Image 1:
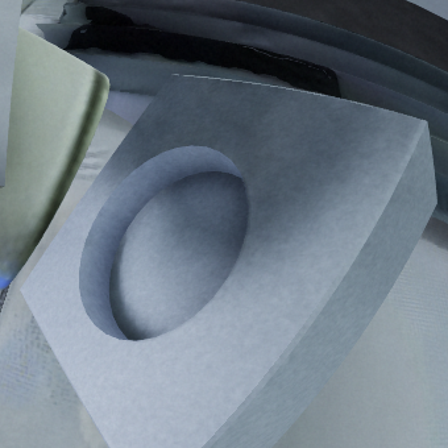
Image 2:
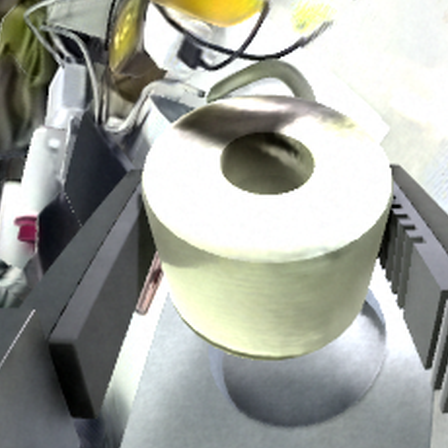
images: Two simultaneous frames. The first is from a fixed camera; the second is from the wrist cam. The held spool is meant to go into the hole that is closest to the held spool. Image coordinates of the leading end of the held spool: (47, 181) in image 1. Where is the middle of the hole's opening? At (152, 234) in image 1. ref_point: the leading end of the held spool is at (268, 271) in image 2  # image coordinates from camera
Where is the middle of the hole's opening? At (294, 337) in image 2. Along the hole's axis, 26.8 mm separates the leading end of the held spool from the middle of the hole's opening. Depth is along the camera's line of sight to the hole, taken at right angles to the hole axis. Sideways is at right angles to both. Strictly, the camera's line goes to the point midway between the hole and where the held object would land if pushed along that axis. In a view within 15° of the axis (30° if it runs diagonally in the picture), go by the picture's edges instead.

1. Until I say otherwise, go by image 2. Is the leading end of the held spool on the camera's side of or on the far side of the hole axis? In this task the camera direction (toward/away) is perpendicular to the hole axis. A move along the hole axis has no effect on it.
Far side

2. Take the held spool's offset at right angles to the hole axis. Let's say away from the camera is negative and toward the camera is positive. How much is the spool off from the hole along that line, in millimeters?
-2.5 mm

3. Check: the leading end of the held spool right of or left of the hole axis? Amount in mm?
1.4 mm right

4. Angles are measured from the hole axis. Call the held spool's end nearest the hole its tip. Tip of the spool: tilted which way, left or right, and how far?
15° to the left

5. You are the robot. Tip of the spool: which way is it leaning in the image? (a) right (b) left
b
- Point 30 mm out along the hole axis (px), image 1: (42, 158)
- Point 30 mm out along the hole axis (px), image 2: (262, 275)
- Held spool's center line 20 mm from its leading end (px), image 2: (267, 204)
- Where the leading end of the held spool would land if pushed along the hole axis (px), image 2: (295, 327)
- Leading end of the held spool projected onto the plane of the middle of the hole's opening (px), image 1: (144, 245)
